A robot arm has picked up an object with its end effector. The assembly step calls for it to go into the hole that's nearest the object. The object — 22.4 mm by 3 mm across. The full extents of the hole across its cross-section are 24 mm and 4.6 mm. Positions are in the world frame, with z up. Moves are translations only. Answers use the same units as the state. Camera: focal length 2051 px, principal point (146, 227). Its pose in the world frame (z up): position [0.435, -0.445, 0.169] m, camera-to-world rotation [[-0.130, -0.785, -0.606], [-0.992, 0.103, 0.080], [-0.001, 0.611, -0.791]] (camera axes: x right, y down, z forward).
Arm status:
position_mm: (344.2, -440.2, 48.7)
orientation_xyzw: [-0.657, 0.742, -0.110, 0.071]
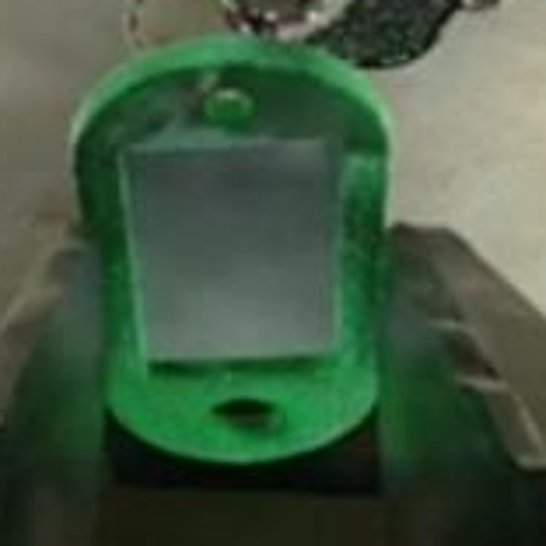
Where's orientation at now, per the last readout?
[-0.657, 0.742, -0.110, 0.071]
